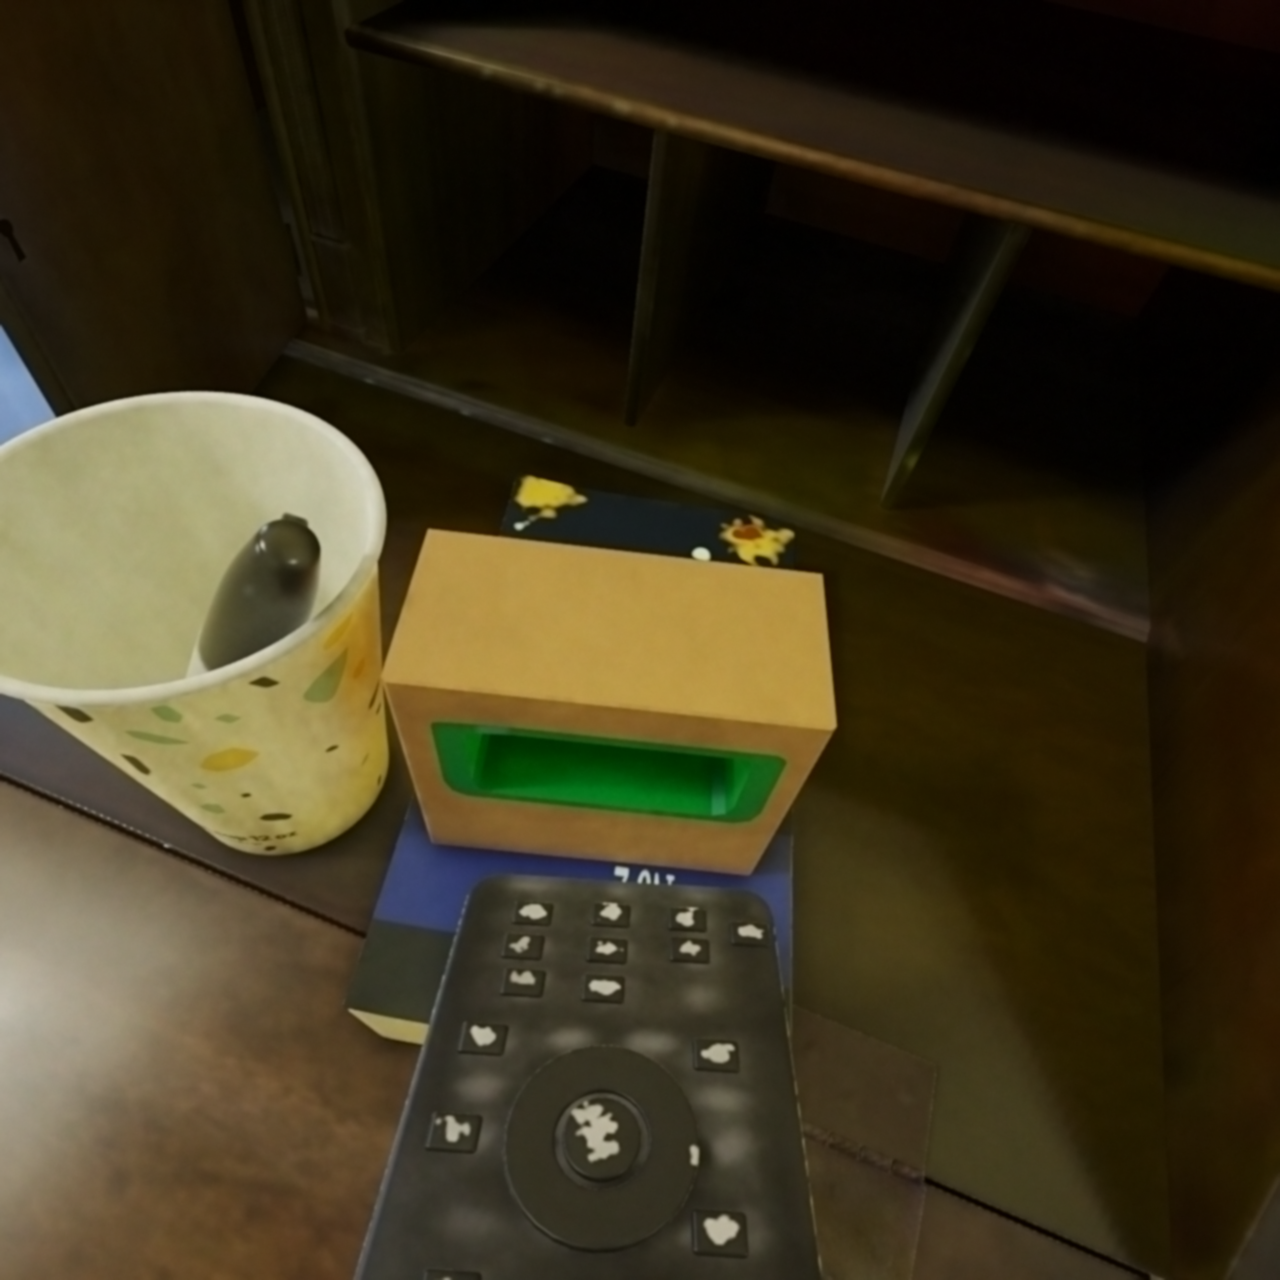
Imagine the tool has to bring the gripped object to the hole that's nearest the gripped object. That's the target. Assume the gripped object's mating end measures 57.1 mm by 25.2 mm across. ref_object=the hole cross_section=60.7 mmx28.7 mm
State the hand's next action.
Swing the gripped object's back end 24° to the far side, pivoting on its leading end. Twist it 4° clockwise, as seen from its back end. Move the gripped object 5.7 mm left. Then push it straight in.
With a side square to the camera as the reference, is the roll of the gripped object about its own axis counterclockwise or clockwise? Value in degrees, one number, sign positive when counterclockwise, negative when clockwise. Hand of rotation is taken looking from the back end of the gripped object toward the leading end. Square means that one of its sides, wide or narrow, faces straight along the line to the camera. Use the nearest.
1
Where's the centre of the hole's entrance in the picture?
(605, 776)
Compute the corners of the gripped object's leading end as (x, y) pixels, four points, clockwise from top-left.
(484, 869), (759, 886), (745, 967), (489, 950)
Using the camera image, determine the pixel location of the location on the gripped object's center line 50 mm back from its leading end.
(598, 1199)
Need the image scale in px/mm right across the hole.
4.5
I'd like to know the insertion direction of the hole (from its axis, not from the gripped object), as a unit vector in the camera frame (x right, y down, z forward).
[0.07, -0.80, 0.60]
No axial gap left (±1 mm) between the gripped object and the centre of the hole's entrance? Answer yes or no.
no
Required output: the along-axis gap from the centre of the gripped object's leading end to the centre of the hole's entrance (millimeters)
30.9 mm
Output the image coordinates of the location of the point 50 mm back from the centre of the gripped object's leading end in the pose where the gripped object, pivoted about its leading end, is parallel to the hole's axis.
(593, 1234)
